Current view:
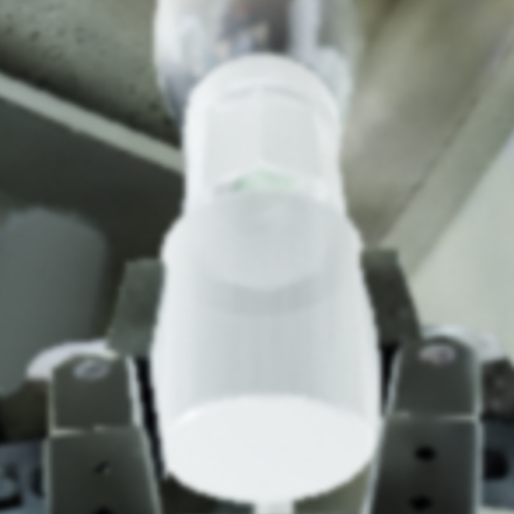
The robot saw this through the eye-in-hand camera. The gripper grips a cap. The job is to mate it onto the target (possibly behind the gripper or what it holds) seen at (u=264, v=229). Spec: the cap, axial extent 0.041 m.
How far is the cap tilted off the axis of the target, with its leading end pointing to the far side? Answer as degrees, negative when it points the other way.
-10
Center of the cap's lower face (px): (262, 259)
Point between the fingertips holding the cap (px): (265, 306)
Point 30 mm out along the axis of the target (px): (267, 341)
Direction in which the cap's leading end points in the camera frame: [0.03, -0.57, 0.82]
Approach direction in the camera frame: [0.05, -0.42, 0.90]
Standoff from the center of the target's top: 6.6 mm
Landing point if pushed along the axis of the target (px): (261, 236)
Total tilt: 10°
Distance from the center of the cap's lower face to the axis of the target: 1.7 mm
